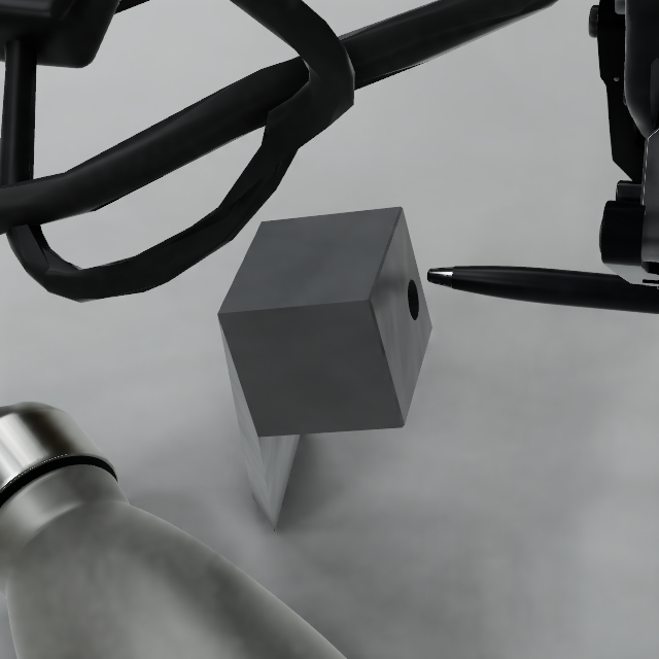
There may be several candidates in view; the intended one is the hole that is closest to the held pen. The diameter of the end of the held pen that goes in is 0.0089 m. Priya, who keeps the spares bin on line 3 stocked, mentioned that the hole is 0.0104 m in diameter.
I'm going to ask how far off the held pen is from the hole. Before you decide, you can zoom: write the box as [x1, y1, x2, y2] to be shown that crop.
[380, 160, 560, 340]
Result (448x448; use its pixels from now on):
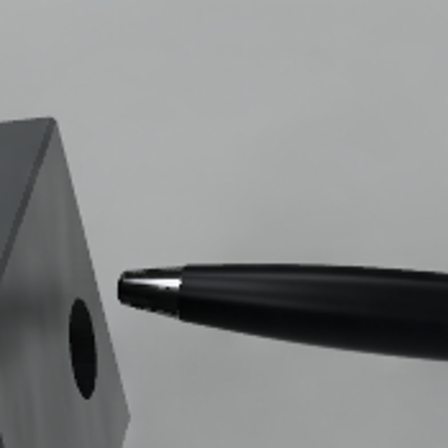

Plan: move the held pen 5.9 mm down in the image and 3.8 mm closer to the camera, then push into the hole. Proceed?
No. Tilt the held pen's tail end 11 degrees up in the image, pivoting on its leading end. Then make that move, and guide it straight in.

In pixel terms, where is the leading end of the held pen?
(119, 287)

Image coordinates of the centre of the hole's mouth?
(83, 348)

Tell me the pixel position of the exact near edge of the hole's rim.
(69, 350)

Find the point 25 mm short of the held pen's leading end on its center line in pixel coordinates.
(359, 309)

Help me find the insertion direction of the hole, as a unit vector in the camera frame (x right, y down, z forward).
[-0.95, 0.08, 0.31]

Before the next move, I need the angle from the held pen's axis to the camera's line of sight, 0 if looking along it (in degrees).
76 degrees

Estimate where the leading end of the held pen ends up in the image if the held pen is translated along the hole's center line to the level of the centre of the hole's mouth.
(87, 290)

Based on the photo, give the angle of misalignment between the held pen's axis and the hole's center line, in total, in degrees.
11 degrees
